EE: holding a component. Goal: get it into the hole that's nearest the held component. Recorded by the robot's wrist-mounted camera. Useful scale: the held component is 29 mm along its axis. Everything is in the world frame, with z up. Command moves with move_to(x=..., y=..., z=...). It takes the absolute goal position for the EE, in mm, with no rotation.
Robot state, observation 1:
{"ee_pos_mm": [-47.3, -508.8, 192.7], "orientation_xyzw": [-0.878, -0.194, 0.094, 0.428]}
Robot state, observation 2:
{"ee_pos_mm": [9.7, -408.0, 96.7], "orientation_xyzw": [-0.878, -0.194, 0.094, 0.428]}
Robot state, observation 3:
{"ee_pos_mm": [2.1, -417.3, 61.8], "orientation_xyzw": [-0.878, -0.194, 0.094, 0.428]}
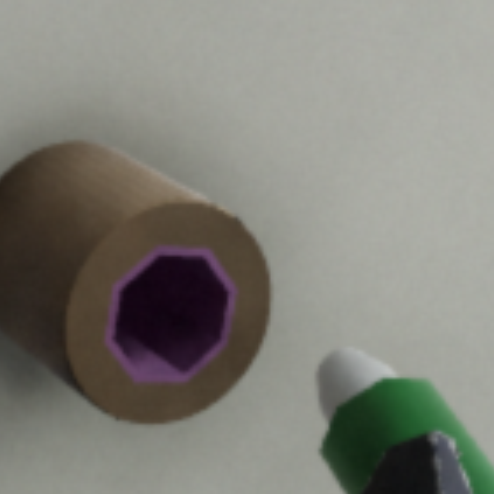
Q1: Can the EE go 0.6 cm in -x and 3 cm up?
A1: move_to(x=-3.9, y=-417.3, z=91.8)

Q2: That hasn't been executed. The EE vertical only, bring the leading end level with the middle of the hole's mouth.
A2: move_to(x=2.1, y=-417.3, z=41.0)

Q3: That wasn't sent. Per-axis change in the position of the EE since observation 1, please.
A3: [49.4, 91.5, -130.9]
